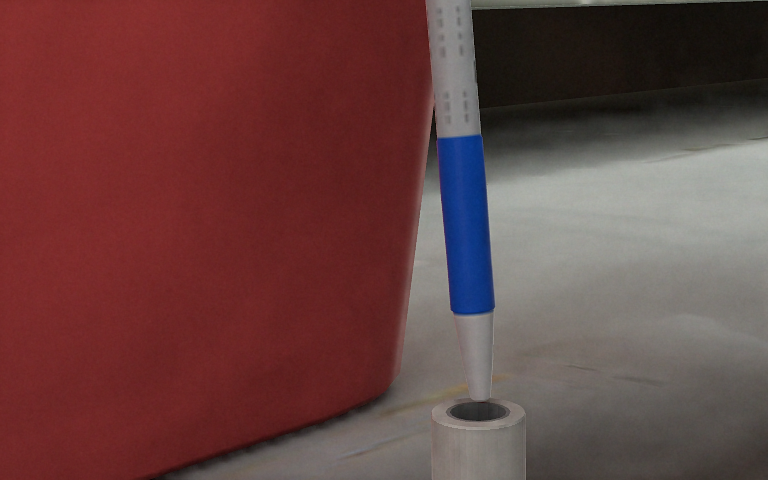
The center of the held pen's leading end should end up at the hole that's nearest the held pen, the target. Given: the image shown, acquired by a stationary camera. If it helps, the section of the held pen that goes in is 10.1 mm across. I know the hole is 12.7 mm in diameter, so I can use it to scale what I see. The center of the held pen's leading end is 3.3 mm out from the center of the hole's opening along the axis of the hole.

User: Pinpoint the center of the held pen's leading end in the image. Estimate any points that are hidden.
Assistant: (480, 400)
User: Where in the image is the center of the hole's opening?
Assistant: (478, 411)
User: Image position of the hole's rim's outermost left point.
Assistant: (449, 411)
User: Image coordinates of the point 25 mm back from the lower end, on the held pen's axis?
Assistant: (472, 292)
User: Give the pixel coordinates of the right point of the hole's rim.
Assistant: (506, 411)
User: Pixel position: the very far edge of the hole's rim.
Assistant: (478, 403)
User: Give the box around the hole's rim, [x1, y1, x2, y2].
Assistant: [450, 403, 505, 420]
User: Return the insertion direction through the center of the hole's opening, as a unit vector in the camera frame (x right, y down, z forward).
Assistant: [0.02, 0.98, 0.19]
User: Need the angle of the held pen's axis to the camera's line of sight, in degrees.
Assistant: 76
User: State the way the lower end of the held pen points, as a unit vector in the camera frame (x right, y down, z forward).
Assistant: [0.09, 0.99, 0.11]
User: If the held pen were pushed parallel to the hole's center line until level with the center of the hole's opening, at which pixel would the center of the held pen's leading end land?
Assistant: (480, 414)
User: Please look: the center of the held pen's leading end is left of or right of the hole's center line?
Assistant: Right
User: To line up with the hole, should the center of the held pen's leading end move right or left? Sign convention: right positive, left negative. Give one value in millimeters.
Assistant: -1
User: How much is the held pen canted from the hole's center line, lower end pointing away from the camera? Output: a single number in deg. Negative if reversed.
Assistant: -4
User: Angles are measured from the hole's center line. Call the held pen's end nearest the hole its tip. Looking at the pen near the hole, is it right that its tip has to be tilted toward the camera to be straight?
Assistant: No
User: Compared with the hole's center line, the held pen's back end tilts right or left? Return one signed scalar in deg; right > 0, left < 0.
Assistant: -4
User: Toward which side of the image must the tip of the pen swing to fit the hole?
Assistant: Left
